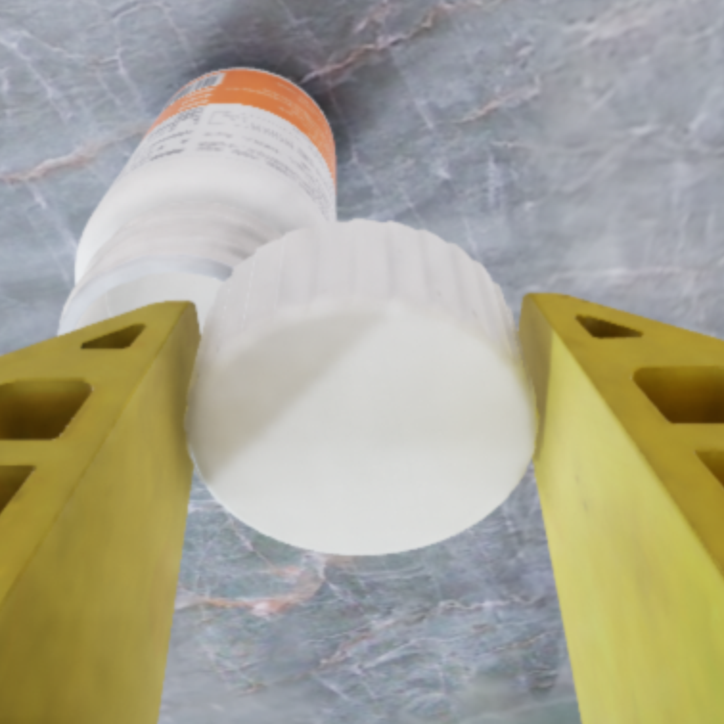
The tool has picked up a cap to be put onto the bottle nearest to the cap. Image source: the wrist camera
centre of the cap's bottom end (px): (359, 351)
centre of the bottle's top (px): (181, 368)
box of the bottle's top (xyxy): [51, 257, 308, 466]
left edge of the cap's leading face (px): (203, 333)
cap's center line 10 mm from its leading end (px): (360, 409)
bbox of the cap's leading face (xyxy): [204, 219, 515, 461]
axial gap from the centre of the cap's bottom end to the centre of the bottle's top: 0.32 cm
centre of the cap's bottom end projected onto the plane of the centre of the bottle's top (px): (358, 335)
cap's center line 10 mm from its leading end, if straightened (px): (361, 404)
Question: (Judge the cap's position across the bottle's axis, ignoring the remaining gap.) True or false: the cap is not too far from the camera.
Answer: True
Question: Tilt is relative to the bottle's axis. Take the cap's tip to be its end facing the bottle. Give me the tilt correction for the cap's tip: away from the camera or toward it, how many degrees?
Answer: Away from the camera, 4°
